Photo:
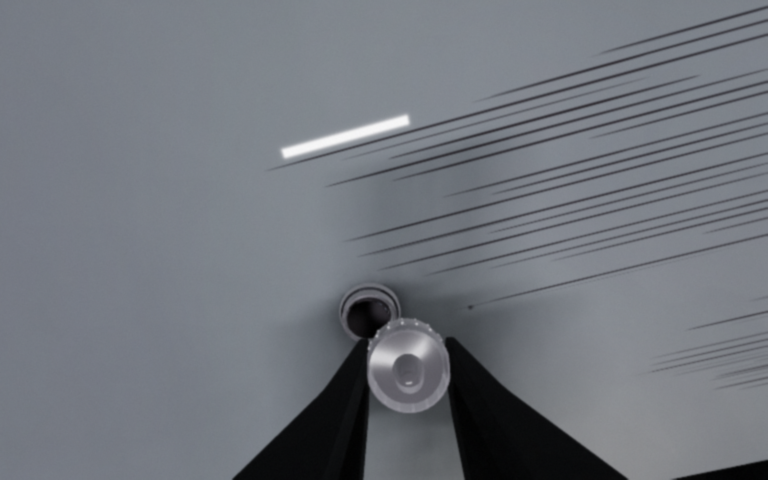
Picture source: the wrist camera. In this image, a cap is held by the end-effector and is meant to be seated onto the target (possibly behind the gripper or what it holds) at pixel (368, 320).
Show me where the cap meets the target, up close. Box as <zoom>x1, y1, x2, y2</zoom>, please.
<zoom>300, 250, 530, 480</zoom>
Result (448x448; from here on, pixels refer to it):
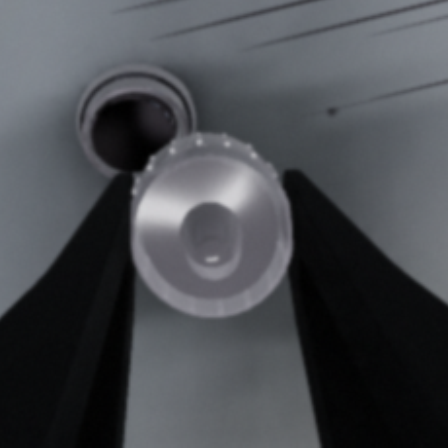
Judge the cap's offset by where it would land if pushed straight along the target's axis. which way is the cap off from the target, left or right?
right
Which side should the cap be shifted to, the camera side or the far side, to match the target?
The camera side, 4 mm.
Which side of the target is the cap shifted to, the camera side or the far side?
The far side, 4 mm.
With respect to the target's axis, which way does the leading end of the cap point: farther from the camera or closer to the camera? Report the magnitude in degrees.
21 deg farther
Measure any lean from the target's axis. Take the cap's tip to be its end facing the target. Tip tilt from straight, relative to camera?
21° away from the camera.
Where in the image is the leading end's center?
(207, 210)
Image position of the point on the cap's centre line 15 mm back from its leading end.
(211, 238)
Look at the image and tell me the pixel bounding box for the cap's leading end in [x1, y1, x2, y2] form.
[131, 130, 285, 292]
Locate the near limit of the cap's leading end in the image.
(205, 130)
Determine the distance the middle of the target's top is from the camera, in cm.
13.1 cm
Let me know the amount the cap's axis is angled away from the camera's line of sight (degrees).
18
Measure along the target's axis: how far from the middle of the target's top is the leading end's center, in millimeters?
21 mm
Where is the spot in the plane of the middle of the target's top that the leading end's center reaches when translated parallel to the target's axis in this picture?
(198, 149)
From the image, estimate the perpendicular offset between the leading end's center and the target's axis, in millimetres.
16
